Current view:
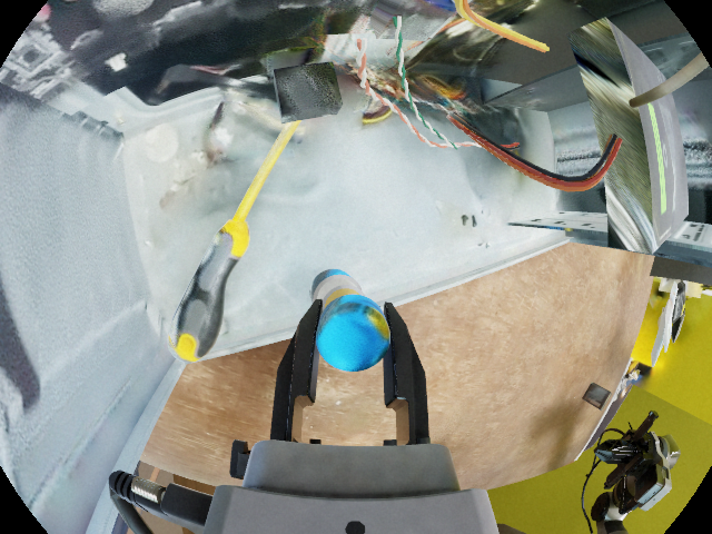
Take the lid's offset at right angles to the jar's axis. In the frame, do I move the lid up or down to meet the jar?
up
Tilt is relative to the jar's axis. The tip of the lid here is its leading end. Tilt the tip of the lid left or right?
Left
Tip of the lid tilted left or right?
Right
